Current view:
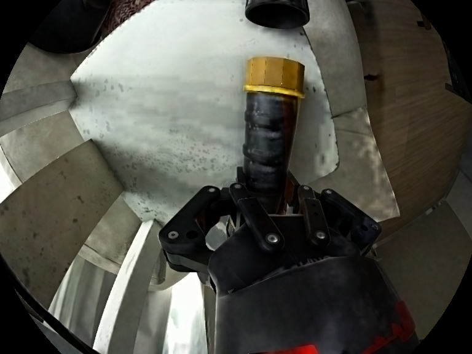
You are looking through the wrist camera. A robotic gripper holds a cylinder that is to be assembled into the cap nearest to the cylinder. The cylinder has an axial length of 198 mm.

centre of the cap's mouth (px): (277, 17)
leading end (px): (276, 63)
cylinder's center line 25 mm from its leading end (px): (274, 92)
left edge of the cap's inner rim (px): (247, 16)
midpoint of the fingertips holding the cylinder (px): (261, 175)
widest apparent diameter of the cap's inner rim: 59 px
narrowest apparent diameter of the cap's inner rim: 24 px
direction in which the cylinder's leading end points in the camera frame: [0.05, -0.89, -0.46]
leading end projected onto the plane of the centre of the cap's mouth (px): (277, 19)
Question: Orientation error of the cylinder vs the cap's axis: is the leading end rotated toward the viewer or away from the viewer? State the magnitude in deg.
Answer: 1° toward
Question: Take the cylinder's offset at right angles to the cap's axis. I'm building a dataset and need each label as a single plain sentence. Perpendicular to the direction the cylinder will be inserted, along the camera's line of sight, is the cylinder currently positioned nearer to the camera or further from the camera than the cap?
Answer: It is positioned further from the camera.
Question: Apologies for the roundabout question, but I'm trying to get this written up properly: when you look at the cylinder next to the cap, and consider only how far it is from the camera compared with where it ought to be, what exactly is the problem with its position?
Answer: It's too far from the camera
